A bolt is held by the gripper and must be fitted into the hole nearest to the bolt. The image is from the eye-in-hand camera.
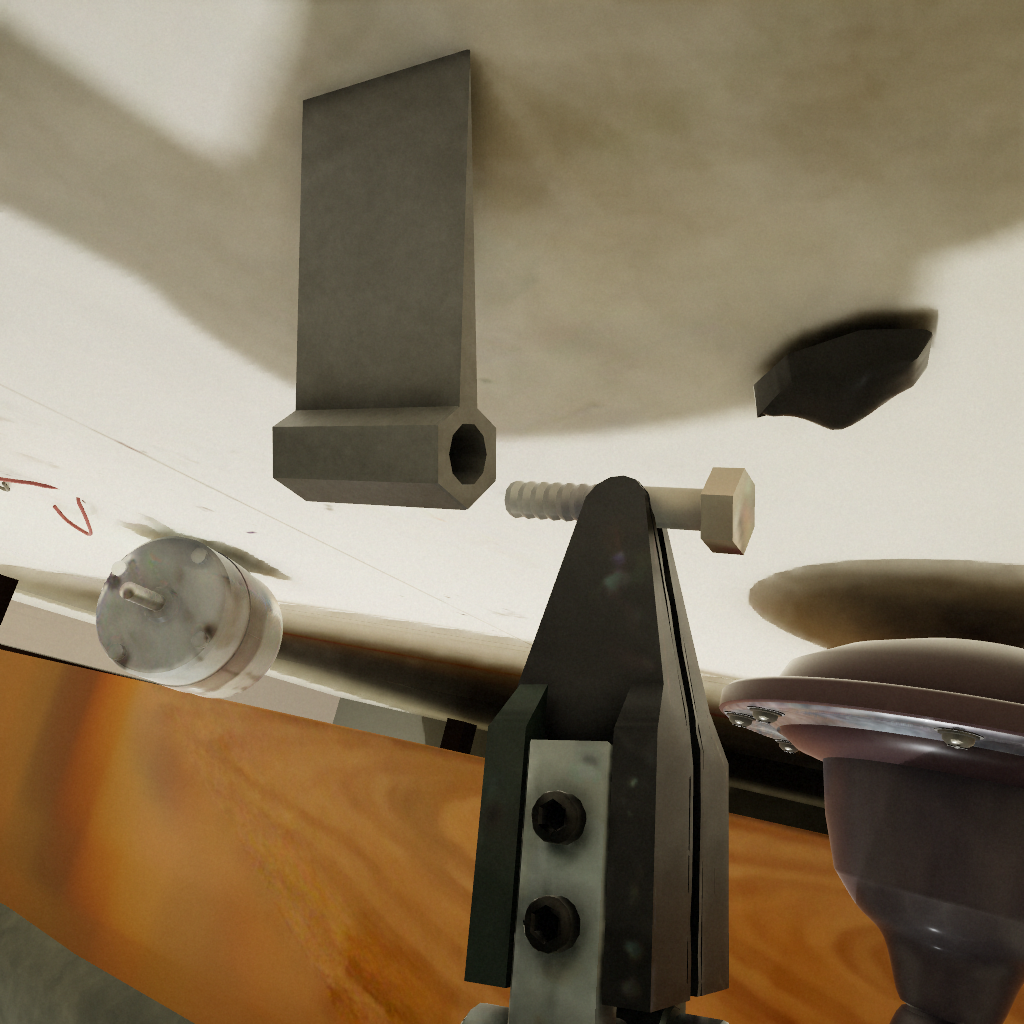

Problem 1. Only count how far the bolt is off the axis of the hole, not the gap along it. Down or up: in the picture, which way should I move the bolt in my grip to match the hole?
up

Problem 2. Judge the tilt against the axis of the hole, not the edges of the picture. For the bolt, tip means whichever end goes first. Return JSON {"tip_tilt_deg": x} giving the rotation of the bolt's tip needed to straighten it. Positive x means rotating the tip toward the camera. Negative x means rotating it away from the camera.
{"tip_tilt_deg": -4}

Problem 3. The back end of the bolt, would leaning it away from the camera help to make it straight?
No

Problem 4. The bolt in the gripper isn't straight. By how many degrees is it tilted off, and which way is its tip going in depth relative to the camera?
4°, tip toward the camera
